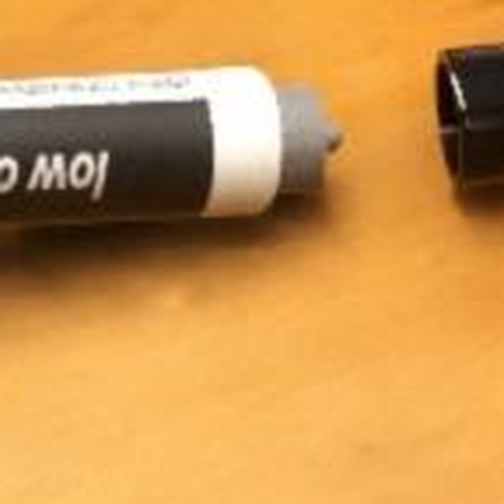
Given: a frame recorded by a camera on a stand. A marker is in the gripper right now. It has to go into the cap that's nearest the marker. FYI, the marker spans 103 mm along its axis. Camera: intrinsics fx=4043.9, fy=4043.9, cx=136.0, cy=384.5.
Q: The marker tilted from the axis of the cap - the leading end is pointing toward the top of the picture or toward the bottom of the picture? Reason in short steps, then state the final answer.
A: Leading end at [342, 136]
30 mm back along its center line: [112, 147]
If it were straight, that would be at [105, 166]
The difference has a component of 17.9 px toward the top of the picture
At about 8.09 px/mm, that's 17.9 / 8.09 = 2.2 mm
Its rear end leans asin(2.2 / 30) = 4° that way, so its leading end points toward the bottom of the picture
Final answer: down
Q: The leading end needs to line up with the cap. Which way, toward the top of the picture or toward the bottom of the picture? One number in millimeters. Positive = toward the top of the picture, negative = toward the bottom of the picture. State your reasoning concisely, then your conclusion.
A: Leading end at [342, 136], cap at [448, 118]
Gap along the axis ≈ 13.3 mm
Pushed straight in, it lands at [447, 123]
Its miss has a component of 4.5 px toward the bottom of the picture
Scale that way ≈ 8.0 px/mm
Offset = 4.5 / 8.0 = 0.6 mm
Final answer: 0.6
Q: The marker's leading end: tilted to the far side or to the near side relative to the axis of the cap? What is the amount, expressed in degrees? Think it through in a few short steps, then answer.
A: If it were straight, the marker would be seen about 82° from end-on
It's seen about 71° from end-on
Its rear end leans 82 - 71 = 11° to the near side, so its leading end points to the far side
Final answer: far side, 11°
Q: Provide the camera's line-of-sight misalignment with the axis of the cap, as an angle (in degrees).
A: 81°
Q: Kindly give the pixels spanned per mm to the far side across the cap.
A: 1.3
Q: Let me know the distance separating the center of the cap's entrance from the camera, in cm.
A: 50.8 cm
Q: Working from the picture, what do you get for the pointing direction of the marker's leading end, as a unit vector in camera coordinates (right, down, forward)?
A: [0.96, -0.06, 0.28]
